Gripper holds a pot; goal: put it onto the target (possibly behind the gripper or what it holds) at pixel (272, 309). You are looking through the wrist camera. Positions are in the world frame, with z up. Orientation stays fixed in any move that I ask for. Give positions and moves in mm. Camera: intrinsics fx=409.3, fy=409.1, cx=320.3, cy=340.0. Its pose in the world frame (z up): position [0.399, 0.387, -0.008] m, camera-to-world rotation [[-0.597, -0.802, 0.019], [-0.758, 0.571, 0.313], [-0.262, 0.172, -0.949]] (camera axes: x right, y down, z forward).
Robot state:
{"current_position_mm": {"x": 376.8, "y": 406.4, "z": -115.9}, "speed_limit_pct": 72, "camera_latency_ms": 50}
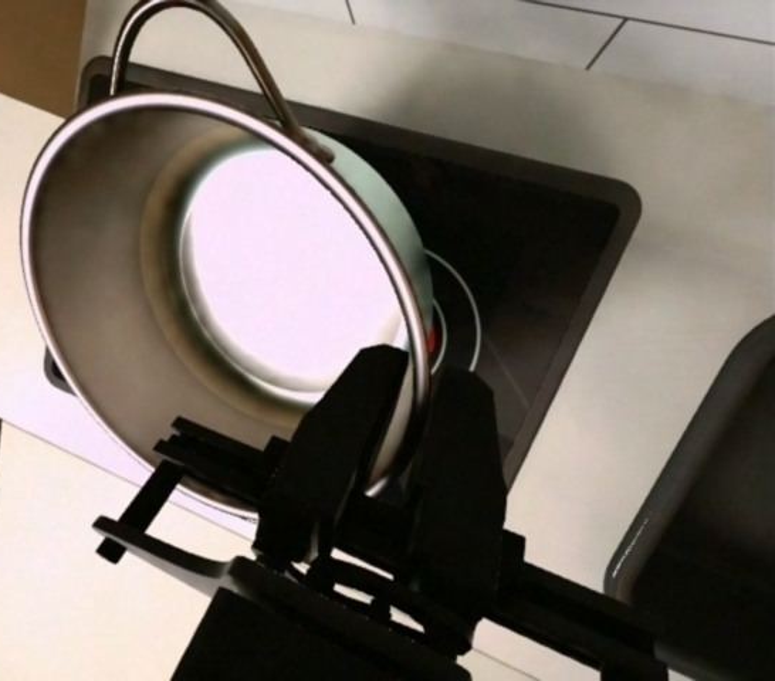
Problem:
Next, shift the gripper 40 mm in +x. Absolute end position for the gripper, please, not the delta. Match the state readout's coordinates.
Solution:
{"x": 416.8, "y": 406.4, "z": -115.9}
